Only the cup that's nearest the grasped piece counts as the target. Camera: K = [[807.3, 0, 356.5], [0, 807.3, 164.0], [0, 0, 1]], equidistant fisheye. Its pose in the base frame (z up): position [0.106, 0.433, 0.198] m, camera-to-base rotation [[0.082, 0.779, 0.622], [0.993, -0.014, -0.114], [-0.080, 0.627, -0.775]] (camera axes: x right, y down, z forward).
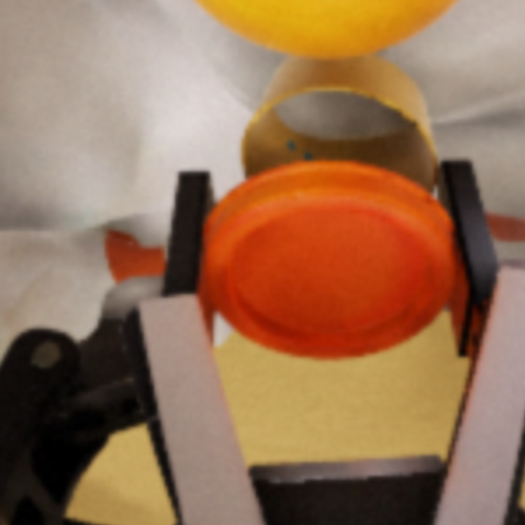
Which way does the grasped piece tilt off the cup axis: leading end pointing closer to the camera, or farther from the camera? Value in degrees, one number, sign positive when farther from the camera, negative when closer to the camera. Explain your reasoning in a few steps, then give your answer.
If it were straight, the grasped piece would be seen about 46° from end-on
It's seen about 45° from end-on
Its tail end leans 46 - 45 = 1° closer to the camera, so its leading end points farther from the camera
Answer: 1
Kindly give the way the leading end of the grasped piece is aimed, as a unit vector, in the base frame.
[0.01, -0.12, -0.99]
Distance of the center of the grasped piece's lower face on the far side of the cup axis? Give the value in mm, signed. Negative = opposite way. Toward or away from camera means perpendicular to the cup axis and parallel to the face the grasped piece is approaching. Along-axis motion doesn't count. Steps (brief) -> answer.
Leading end at (329, 256), cup at (339, 168)
Gap along the axis ≈ 28.1 mm
Pushed straight on, it lands at (342, 170)
Its miss has a component of 1.5 px farther from the camera
Scale that way ≈ 3.35 px/mm
Offset = 1.5 / 3.35 = 0.4 mm
Answer: 0.4
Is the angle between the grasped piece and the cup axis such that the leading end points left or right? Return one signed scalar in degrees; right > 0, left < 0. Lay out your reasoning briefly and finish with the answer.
Leading end at (329, 256)
10 mm back along its center line: (330, 292)
If it were straight, that would be at (324, 293)
The difference has a component of 5.9 px right
At about 5.12 px/mm, that's 5.9 / 5.12 = 1.2 mm
Its tail end leans asin(1.2 / 10) = 7° that way, so its leading end points left
Answer: -7
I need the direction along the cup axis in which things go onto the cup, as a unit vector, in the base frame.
[0.00, 0.00, -1.00]
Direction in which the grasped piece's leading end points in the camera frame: [-0.04, -0.62, 0.79]
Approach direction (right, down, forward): [0.08, -0.63, 0.77]
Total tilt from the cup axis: 7°
